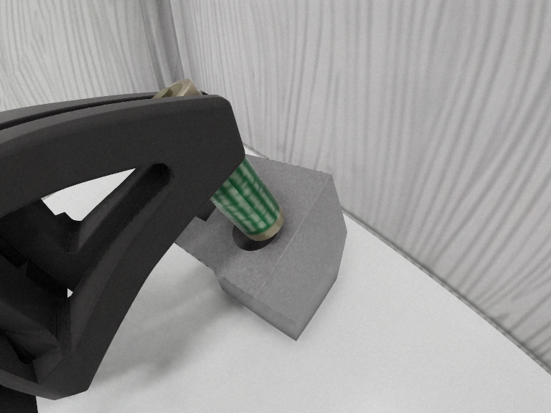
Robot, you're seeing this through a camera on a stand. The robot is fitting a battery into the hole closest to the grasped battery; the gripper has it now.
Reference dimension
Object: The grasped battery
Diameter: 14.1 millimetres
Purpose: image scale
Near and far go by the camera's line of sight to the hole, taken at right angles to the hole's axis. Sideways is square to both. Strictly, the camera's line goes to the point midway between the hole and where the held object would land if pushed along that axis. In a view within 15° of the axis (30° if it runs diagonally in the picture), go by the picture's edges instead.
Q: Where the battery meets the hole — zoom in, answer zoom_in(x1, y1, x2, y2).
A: zoom_in(220, 140, 350, 270)
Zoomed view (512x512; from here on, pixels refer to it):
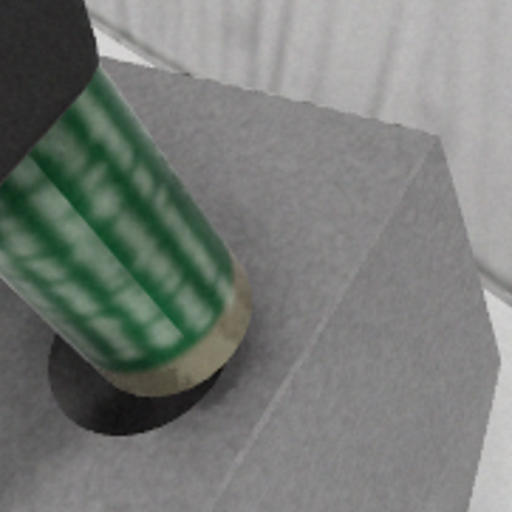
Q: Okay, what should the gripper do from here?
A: Swing the battery's back end 2° right, pivoting on its leading end. Shift the battery 3 mm left and 5 mm farther from the camera. Then guide it straight in.
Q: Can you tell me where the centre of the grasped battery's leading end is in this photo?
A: (174, 323)
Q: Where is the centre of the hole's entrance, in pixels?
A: (138, 343)
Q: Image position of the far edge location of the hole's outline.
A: (93, 285)
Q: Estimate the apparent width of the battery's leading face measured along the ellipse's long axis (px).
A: 175
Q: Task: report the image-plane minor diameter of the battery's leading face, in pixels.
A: 134
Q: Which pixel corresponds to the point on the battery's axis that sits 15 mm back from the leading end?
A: (84, 217)
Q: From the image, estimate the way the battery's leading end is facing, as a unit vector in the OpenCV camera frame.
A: [0.39, 0.53, 0.75]
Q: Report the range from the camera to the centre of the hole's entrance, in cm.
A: 8.9 cm
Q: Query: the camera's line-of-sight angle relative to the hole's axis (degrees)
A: 39
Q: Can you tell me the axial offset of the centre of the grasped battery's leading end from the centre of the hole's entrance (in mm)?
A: 5
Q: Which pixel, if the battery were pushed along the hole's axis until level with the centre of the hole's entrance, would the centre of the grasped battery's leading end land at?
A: (196, 351)
